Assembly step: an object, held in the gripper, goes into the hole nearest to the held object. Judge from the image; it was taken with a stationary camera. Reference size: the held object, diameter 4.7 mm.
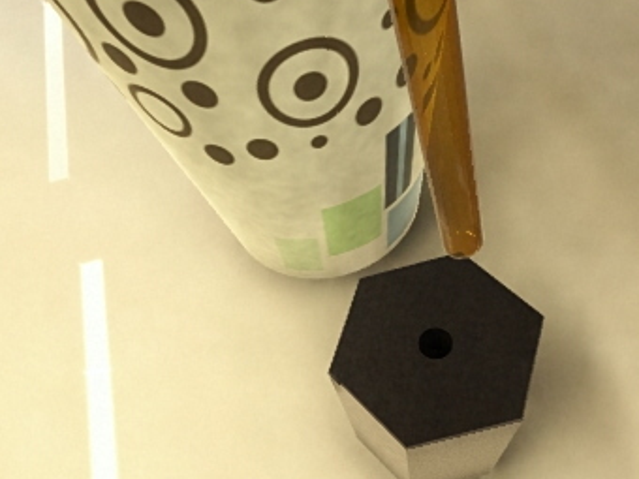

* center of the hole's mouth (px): (435, 343)
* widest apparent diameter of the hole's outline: 35 px
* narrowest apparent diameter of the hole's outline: 31 px
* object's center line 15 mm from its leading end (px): (445, 140)
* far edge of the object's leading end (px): (465, 229)
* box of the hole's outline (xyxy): [417, 327, 453, 359]
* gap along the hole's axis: 29.1 mm
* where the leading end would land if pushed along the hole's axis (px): (451, 347)
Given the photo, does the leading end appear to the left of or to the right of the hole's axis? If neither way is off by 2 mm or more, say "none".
right
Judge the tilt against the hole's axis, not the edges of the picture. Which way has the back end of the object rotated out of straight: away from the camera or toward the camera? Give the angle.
Away from the camera, 5°
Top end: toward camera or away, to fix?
toward
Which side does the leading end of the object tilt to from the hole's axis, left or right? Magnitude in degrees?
11° right
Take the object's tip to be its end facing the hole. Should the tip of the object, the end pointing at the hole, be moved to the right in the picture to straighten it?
No
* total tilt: 12°
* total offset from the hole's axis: 2.7 mm
